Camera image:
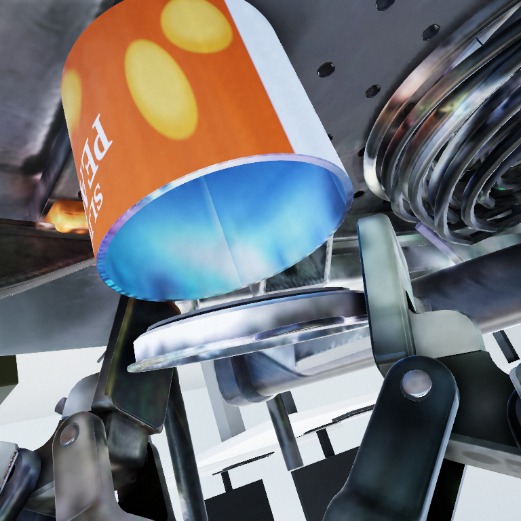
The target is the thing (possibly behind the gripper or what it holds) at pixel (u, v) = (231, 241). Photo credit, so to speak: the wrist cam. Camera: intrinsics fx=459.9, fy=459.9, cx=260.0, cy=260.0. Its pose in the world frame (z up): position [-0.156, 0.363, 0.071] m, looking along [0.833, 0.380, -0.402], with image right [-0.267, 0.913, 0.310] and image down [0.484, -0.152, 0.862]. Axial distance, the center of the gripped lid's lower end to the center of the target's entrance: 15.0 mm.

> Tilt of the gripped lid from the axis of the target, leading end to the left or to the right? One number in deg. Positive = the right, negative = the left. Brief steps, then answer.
Leading end at [250, 312]
10 mm back along its center line: [257, 350]
If it were straight, that would be at [262, 348]
The difference has a component of 5.1 px to the left
At about 3.98 px/mm, that's 5.1 / 3.98 = 1.3 mm
Its rear end leans asin(1.3 / 10) = 7° that way, so its leading end points to the right
Answer: 7

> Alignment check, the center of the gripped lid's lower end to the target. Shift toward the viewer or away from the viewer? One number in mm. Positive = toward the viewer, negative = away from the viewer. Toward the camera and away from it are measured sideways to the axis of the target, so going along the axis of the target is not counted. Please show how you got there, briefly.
Leading end at [250, 312], target at [231, 241]
Gap along the axis ≈ 15.0 mm
Pushed straight in, it lands at [233, 262]
Its miss has a component of 20.4 px away from the viewer
Scale that way ≈ 1.68 px/mm
Offset = 20.4 / 1.68 = 12.1 mm
Answer: 12.1

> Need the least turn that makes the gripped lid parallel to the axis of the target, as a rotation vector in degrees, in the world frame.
[-3, -13, 0]

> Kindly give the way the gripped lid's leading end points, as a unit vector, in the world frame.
[-0.23, 0.05, -0.97]

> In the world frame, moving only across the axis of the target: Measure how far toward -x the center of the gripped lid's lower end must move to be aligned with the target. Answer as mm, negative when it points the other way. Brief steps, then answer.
Move to the right ≈ 1.2 mm, along [-0.36, 0.93, 0.00]
Move away from the viewer ≈ -12.2 mm, along [0.93, 0.36, 0.00]
x: 1.2 × -0.36 + -12.2 × 0.93 = -11.8 mm
Answer: 11.8

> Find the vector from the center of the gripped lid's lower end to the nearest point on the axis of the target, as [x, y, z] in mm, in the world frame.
[-11.8, -3.3, 0.0]

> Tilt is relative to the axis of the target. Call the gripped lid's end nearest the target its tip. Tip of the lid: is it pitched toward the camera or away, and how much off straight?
Toward, 11°

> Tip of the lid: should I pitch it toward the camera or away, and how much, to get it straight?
Away, 11°

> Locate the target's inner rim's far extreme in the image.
[245, 284]

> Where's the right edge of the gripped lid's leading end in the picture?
[349, 292]

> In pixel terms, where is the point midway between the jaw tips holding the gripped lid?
[257, 256]

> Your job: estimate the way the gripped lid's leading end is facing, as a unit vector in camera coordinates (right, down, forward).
[-0.20, -0.96, 0.22]

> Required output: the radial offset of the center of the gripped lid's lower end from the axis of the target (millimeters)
12.2
